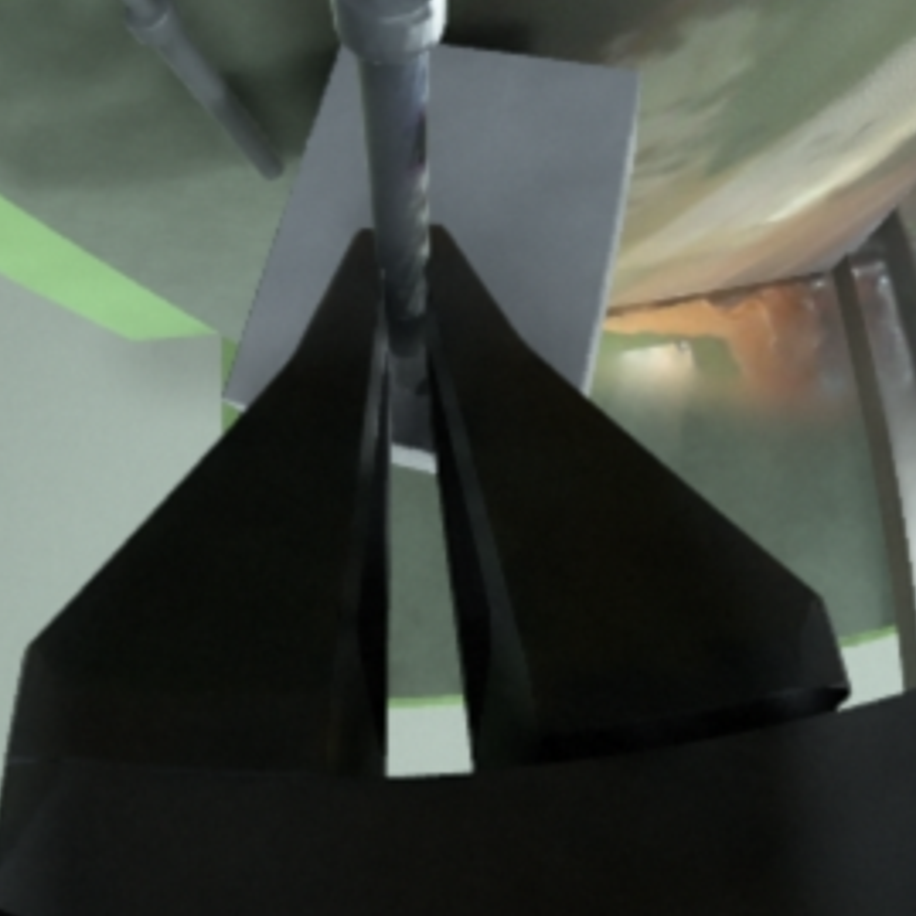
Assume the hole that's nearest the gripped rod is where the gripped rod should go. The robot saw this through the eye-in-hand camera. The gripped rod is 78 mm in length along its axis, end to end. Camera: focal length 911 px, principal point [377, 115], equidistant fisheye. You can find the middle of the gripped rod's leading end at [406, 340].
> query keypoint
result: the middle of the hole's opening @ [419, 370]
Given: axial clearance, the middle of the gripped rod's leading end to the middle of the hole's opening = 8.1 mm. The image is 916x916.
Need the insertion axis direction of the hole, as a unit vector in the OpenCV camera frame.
[0.21, 0.48, 0.85]

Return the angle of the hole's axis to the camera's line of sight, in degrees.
16°

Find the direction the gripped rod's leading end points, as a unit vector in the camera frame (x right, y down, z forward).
[0.05, 0.60, 0.80]

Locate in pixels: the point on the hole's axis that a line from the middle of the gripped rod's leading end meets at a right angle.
[409, 356]

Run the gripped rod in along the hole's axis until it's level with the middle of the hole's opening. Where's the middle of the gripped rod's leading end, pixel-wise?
[416, 354]

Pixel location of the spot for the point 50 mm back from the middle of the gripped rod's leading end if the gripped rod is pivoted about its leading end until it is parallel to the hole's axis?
[306, 193]

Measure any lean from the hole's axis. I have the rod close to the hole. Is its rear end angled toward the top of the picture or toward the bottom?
Top

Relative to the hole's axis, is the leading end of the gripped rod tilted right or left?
Left

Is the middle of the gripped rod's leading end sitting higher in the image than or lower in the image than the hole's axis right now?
Higher

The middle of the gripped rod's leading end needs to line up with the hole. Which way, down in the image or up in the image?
Down

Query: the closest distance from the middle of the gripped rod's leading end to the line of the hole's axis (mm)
2 mm
